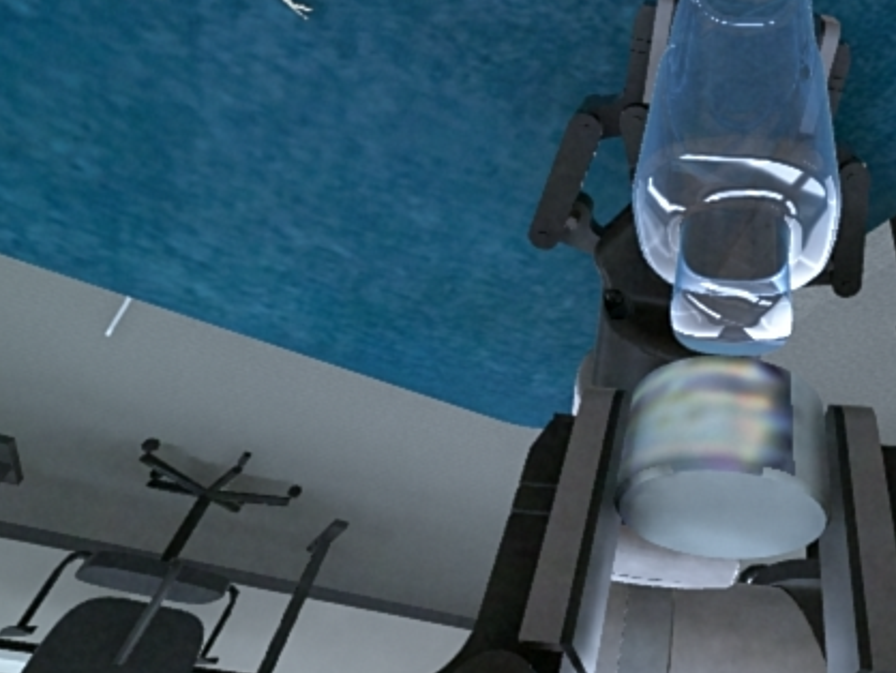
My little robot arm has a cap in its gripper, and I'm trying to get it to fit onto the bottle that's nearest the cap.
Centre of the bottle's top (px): [731, 322]
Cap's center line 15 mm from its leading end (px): [723, 499]
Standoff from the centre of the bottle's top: 24.3 mm
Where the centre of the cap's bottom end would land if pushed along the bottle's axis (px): [731, 302]
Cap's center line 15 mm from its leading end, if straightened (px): [723, 501]
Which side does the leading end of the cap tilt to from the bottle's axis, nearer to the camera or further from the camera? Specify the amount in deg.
Further, 3.1°
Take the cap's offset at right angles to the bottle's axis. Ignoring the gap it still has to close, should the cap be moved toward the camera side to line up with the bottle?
No
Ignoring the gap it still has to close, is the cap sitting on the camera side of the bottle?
Yes
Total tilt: 3.1°
